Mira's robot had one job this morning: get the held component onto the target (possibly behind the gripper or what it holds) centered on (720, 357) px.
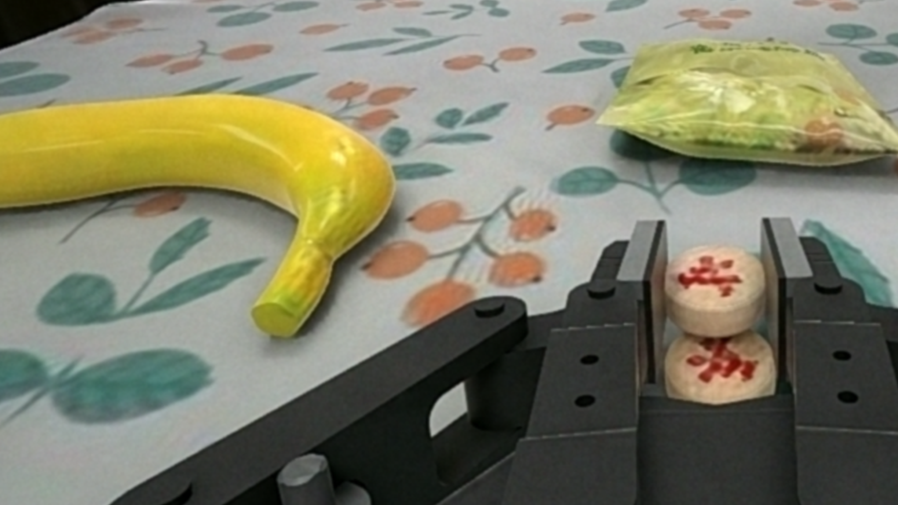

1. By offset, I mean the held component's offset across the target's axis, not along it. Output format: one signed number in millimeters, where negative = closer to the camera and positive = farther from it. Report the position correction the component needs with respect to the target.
-14.6

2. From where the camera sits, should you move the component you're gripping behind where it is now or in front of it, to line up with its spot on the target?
In front

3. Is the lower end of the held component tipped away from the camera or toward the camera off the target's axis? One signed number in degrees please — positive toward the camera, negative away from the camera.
1

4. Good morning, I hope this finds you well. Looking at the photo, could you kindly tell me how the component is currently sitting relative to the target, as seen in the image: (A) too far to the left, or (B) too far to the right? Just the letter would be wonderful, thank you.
A

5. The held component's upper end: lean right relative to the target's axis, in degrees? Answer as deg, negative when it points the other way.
-1
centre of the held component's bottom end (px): (715,304)
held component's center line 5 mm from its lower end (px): (715,288)
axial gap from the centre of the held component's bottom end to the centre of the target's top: 2.6 mm
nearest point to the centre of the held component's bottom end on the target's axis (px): (719,348)
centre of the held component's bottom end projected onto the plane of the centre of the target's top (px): (715,313)
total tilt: 1°
